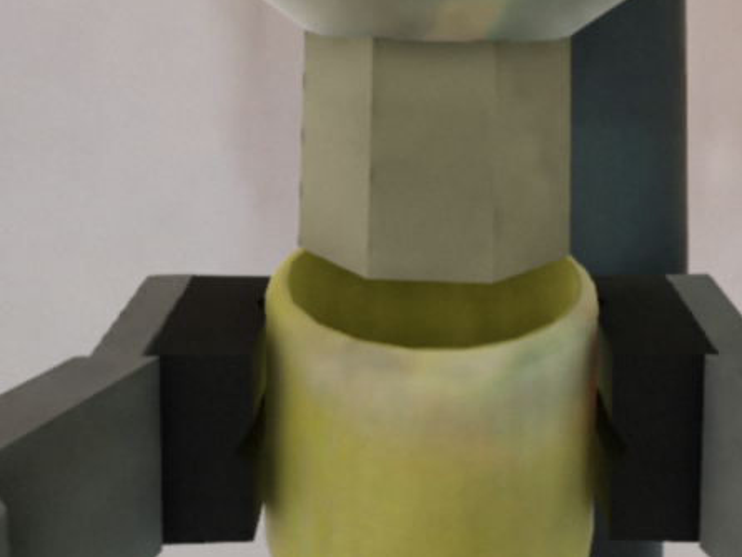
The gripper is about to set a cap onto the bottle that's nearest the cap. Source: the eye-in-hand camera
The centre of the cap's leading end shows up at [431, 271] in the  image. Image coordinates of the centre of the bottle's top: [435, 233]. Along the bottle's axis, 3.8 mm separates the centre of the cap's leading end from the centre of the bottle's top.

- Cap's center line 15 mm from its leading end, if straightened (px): [429, 421]
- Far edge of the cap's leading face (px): [432, 212]
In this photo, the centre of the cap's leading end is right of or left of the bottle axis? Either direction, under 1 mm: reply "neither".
neither
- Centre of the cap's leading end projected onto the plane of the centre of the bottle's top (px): [432, 233]
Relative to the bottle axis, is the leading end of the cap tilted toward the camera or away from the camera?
Toward
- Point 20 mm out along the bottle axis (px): [431, 433]
